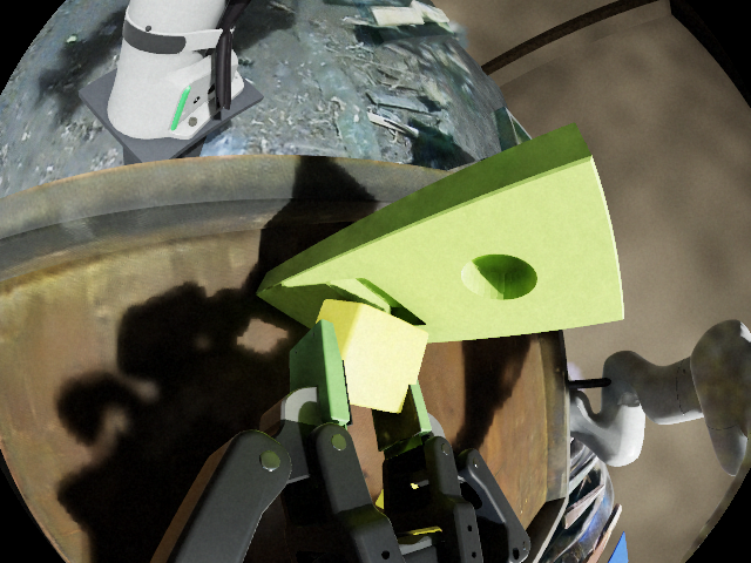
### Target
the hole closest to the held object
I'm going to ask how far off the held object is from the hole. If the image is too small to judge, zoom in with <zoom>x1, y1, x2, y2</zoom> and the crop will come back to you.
<zoom>280, 250, 470, 440</zoom>
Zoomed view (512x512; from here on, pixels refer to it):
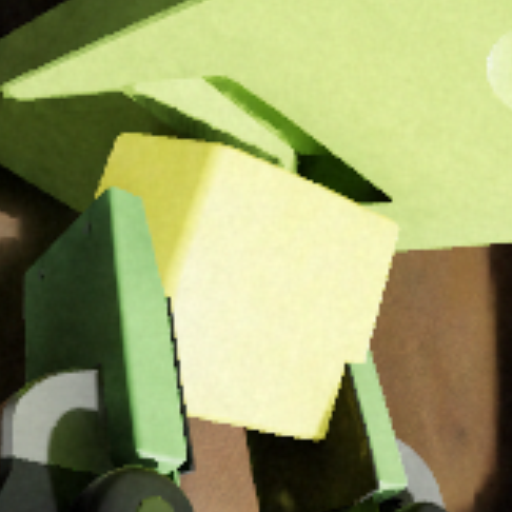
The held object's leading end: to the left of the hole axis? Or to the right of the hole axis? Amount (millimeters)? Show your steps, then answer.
Leading end at (263, 177), hole at (258, 147)
Gap along the axis ≈ 5.2 mm
Pushed straight in, it lands at (273, 145)
Its miss has a component of 13.8 px to the right
Scale that way ≈ 6.87 px/mm
Offset = 13.8 / 6.87 = 2.0 mm
=> Right, 2.0 mm
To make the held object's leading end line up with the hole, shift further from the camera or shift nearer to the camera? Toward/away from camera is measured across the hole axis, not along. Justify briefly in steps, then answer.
Leading end at (263, 177), hole at (258, 147)
Gap along the axis ≈ 5.2 mm
Pushed straight in, it lands at (273, 145)
Its miss has a component of 6.3 px nearer to the camera
Scale that way ≈ 2.94 px/mm
Offset = 6.3 / 2.94 = 2.1 mm
=> Further
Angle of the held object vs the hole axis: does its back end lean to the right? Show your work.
Leading end at (263, 177)
30 mm back along its center line: (204, 383)
If it were straight, that would be at (195, 379)
The difference has a component of 10.7 px to the right
At about 7.57 px/mm, that's 10.7 / 7.57 = 1.4 mm
Its back end leans asin(1.4 / 30) = 3° that way, so its leading end points to the left
=> Yes
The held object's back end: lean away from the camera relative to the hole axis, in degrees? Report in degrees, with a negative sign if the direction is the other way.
+12
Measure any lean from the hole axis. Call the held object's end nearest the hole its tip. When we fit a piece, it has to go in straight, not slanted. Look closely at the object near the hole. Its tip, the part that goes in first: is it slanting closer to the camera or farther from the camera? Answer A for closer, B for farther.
A
